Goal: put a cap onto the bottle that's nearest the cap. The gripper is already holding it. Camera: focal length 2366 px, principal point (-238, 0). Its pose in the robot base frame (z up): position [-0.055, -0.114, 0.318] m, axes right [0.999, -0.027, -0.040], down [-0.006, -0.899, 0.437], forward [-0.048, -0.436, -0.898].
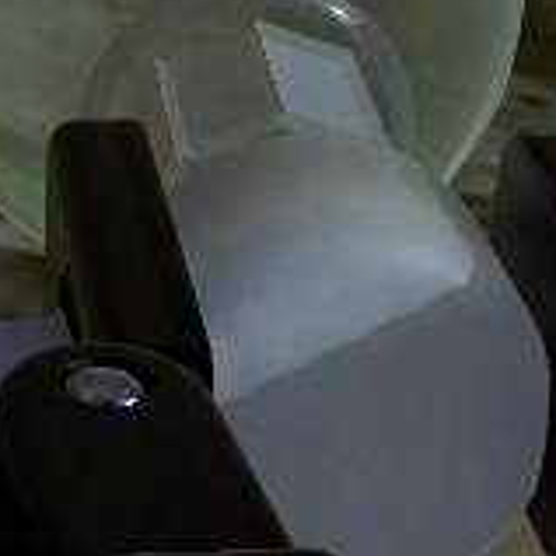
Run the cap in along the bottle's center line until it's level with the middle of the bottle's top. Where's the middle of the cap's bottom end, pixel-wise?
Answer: (276, 221)
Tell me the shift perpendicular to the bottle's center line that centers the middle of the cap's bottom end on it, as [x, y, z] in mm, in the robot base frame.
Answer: [0.2, -1.6, 0.0]
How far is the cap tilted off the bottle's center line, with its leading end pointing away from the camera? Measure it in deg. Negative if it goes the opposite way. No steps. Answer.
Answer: 9.3
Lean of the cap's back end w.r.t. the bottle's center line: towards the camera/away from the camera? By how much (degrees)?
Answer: Towards, 9.3°
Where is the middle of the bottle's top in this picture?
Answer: (277, 238)
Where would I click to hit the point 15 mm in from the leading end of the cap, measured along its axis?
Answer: (340, 403)
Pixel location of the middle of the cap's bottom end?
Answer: (303, 312)
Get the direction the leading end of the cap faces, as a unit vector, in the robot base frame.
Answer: [0.01, -0.17, -0.99]
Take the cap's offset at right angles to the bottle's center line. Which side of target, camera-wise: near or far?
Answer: Near.
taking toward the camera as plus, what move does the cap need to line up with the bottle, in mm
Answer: -1.6 mm
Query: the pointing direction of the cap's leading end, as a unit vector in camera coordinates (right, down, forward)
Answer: [0.05, -0.28, 0.96]
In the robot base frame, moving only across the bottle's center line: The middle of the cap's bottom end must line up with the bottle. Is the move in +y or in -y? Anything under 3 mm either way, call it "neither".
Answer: neither
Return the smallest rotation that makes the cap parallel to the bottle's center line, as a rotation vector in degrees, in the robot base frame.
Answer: [10, 1, 0]
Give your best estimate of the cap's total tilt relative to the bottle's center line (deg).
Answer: 9.6°
